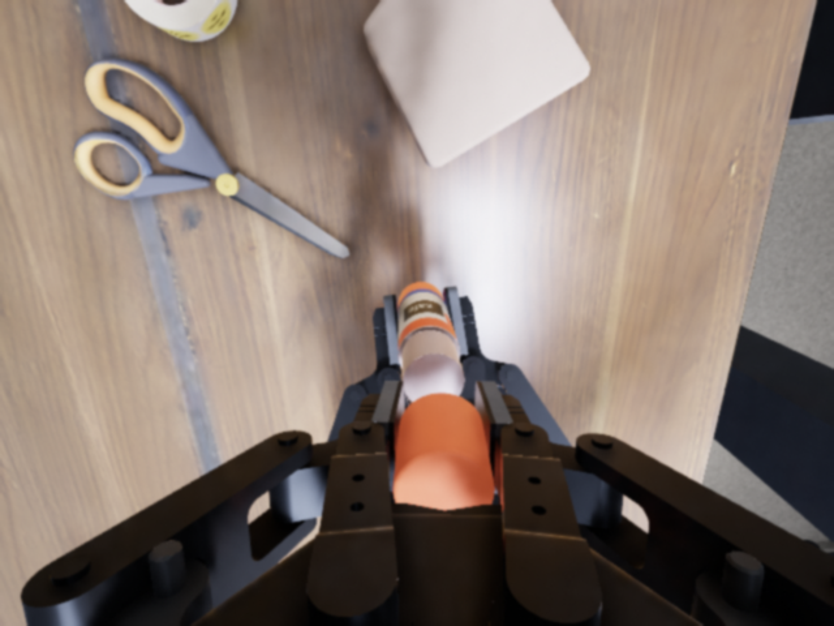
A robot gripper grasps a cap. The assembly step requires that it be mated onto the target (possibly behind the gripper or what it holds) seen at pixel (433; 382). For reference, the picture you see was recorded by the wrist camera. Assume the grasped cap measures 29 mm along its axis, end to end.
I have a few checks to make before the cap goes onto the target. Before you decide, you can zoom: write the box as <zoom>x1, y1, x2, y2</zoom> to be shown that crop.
<zoom>300, 310, 530, 540</zoom>
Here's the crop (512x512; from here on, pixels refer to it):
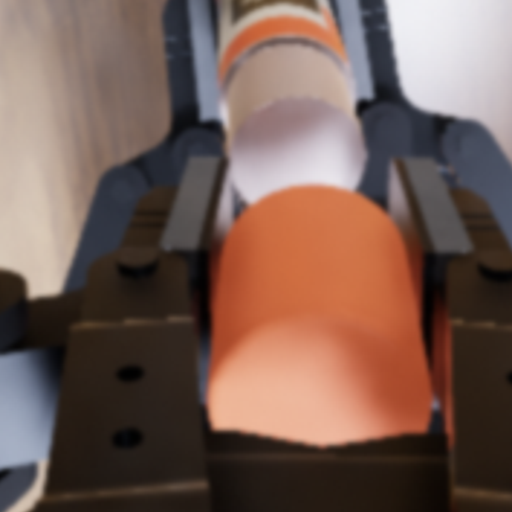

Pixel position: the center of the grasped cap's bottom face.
(313,266)

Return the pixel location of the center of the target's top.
(297,159)

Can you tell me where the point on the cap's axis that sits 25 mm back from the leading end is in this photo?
(318,387)

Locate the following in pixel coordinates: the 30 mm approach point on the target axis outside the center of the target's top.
(313,262)

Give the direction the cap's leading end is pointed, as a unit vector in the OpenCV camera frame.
[0.03, -0.32, 0.95]

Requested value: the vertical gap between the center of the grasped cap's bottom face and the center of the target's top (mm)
27.8 mm

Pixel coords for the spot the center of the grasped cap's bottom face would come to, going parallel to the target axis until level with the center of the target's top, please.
(298,171)

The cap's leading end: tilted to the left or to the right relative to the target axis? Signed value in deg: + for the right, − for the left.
+4

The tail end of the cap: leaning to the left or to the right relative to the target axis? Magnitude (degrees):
left, 4°

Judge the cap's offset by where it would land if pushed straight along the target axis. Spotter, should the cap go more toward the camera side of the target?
Yes

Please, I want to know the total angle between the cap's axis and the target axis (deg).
4°
